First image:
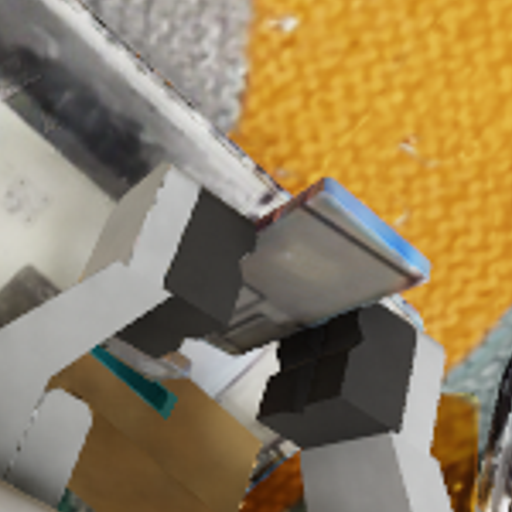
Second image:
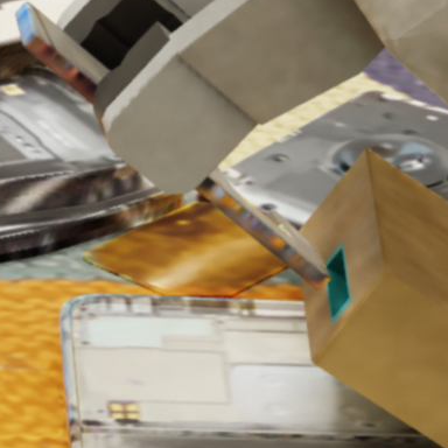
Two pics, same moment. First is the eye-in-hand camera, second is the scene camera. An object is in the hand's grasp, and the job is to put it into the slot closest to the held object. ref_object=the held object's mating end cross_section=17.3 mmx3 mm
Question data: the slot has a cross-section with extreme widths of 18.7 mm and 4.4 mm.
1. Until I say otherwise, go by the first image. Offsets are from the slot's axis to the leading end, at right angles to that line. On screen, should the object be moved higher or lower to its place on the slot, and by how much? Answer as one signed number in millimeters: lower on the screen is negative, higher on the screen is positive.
-3.0 mm

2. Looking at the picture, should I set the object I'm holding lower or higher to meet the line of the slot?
lower

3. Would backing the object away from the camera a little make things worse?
No

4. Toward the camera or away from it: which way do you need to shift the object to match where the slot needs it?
Away

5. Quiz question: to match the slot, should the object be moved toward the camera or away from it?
Away from it

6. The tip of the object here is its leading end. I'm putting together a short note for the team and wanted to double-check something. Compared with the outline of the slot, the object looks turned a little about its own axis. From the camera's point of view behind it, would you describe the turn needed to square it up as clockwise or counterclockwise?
Clockwise

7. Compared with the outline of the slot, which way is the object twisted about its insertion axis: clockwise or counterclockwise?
It's twisted counterclockwise.

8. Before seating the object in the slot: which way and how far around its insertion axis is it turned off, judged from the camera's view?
counterclockwise 7°

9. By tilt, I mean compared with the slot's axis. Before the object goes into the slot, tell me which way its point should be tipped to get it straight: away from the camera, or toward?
Toward

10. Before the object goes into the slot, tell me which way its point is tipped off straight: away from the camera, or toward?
Away

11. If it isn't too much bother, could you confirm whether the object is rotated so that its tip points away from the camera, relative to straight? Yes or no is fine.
Yes
